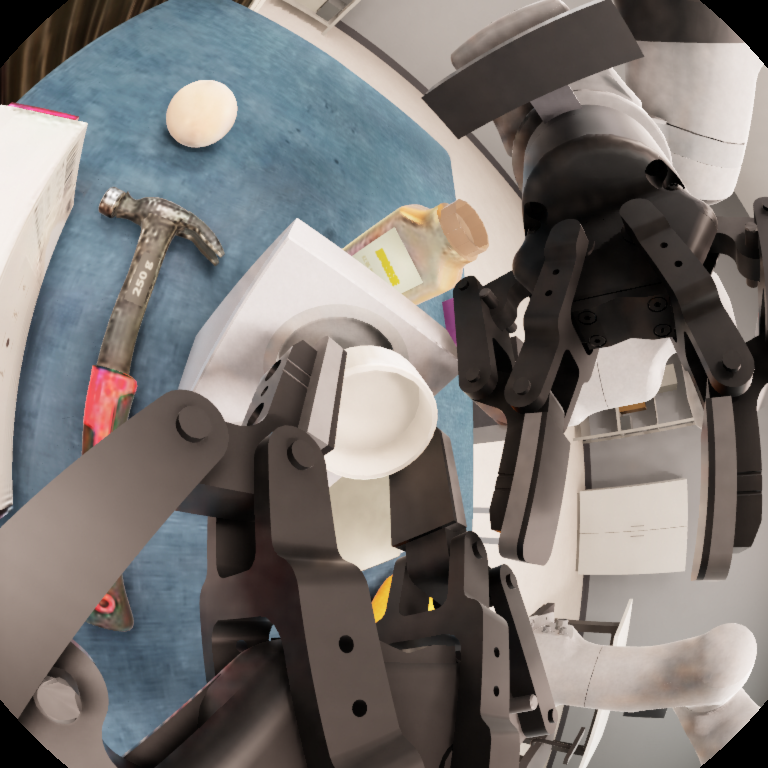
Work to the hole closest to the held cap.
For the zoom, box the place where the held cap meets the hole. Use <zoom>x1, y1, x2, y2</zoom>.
<zoom>180, 220, 460, 500</zoom>
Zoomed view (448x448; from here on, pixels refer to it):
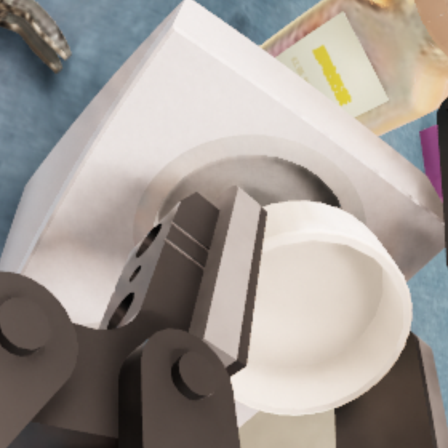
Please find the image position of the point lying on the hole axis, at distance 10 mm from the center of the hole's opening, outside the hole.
x=252, y=270
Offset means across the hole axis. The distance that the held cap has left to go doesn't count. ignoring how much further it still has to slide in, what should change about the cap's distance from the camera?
make it closer
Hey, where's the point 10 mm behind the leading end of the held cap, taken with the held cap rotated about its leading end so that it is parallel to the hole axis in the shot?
x=298, y=325
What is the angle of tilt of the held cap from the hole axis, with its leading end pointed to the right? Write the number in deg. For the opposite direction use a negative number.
-4
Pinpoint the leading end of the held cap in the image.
x=293, y=291
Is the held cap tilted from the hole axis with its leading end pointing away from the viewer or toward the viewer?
away
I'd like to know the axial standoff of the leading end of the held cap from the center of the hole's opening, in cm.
1.67 cm
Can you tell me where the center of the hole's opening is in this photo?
x=250, y=242
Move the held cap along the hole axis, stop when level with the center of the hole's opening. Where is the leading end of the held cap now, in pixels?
x=286, y=242
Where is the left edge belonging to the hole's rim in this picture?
x=154, y=252
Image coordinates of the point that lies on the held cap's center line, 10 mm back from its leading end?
x=301, y=317
